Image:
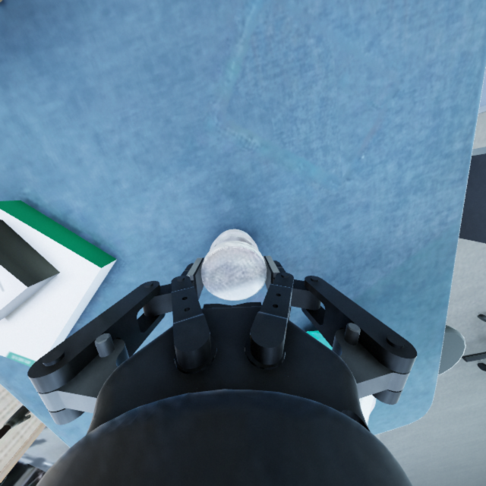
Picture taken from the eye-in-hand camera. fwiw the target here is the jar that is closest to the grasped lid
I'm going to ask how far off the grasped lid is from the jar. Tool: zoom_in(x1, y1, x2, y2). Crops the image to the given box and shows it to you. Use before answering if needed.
zoom_in(180, 200, 290, 310)
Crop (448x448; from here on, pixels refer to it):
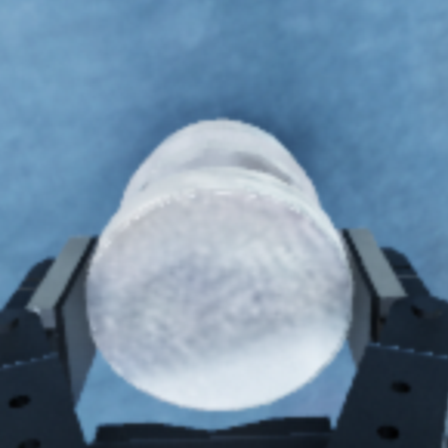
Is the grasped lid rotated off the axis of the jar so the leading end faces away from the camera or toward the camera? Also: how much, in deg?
Toward, 7°
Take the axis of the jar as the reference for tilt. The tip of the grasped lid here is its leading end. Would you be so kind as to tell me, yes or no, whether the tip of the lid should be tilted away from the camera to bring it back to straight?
Yes
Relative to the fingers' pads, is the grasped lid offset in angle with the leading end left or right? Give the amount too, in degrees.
0°
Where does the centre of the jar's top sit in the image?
(221, 241)
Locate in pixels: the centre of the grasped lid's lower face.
(221, 279)
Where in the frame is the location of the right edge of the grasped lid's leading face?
(345, 281)
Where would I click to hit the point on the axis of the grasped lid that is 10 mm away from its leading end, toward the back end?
(220, 306)
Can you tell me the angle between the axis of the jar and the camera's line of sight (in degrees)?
23°
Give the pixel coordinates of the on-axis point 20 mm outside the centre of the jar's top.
(220, 276)
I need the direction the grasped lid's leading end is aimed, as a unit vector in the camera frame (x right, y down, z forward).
[-0.04, -0.41, 0.91]
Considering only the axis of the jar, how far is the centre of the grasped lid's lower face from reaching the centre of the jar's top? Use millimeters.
21 mm
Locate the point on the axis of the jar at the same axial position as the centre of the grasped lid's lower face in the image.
(220, 279)
